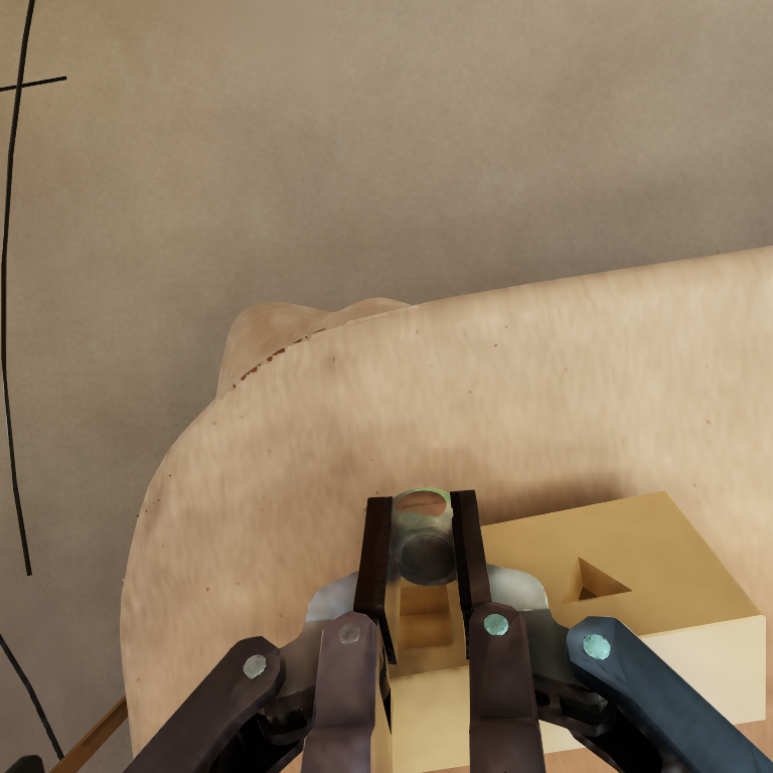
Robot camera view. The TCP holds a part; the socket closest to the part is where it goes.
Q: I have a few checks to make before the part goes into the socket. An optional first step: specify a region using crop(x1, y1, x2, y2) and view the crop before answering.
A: crop(300, 450, 540, 690)
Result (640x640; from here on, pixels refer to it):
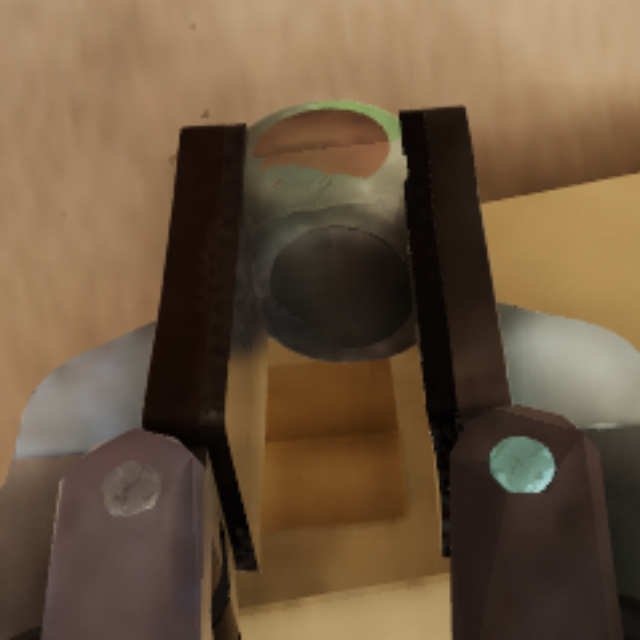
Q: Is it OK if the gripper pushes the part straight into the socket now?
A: No. Shift the part 10 mm left. Then push it straight in.
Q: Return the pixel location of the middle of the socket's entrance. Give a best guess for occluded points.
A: (296, 440)
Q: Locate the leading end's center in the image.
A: (353, 302)
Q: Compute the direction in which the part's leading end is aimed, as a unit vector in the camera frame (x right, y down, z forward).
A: [0.22, 0.90, 0.37]
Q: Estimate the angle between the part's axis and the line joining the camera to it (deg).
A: 51°
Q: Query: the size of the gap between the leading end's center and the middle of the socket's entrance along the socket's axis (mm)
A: 14 mm
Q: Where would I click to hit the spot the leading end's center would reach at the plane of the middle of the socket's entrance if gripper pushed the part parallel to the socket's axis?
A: (382, 407)
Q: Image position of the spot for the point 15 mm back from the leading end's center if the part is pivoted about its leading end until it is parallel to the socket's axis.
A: (321, 185)
